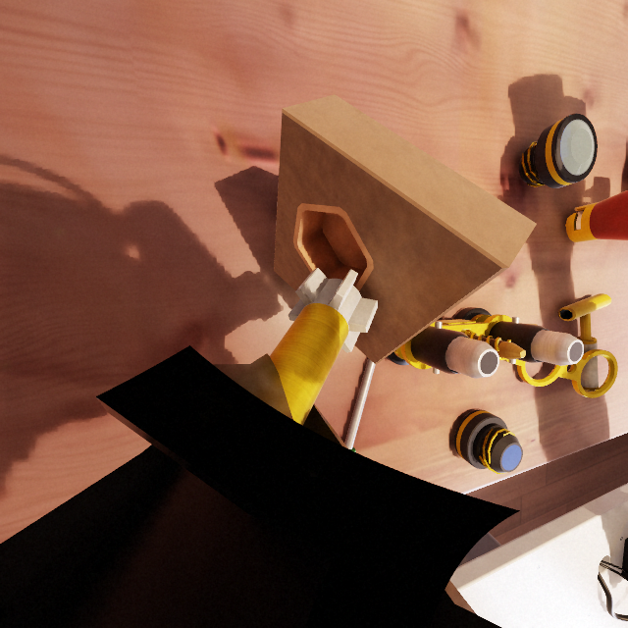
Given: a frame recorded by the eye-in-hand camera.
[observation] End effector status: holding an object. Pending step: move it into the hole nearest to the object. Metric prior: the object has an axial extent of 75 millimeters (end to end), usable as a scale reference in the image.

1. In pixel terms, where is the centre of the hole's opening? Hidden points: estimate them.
(328, 253)
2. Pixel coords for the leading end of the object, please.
(339, 298)
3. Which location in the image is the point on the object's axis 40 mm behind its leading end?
(298, 367)
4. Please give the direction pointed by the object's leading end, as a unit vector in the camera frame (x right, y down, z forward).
[0.42, -0.62, 0.66]
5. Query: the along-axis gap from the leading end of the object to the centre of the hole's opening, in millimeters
7.6 mm
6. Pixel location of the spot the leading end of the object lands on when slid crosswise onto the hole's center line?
(316, 261)
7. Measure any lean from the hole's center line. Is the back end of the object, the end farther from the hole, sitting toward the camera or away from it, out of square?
Toward the camera
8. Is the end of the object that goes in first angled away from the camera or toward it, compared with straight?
away
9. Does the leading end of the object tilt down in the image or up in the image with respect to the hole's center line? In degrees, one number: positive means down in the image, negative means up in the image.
-10
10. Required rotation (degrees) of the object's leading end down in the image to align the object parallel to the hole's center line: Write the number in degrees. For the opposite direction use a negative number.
+10
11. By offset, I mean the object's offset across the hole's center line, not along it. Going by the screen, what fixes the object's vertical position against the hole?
Bring it higher
